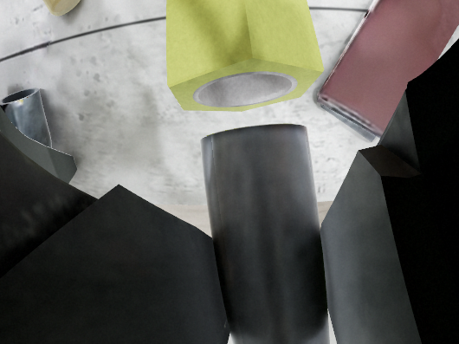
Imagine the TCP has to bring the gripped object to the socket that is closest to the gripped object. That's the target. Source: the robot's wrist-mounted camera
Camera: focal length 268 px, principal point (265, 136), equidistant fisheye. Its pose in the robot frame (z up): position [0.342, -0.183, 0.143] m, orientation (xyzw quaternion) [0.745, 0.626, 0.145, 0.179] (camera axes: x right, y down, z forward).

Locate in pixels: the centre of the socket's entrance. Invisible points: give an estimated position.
(245, 92)
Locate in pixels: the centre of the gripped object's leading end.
(253, 134)
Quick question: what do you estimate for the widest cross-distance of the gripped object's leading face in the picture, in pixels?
108
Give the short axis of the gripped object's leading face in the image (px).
16
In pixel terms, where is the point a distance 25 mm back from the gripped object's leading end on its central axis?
(266, 236)
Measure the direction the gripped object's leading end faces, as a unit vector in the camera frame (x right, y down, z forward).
[-0.13, -0.98, 0.13]
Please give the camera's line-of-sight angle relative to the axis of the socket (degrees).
72
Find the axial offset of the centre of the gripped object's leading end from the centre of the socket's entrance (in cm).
1.48
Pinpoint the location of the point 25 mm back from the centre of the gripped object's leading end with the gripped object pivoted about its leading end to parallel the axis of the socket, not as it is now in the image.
(268, 236)
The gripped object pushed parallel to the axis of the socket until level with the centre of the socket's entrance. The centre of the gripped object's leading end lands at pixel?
(245, 77)
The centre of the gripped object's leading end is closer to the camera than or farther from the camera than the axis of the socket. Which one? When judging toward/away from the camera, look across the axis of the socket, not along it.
Closer
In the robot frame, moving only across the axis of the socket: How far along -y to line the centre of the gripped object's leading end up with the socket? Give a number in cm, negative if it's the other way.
0.21
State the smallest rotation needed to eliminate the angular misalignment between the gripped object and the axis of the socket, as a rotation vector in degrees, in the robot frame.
[-1, 0, 1]
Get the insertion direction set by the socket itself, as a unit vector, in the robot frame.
[-0.83, -0.01, -0.56]
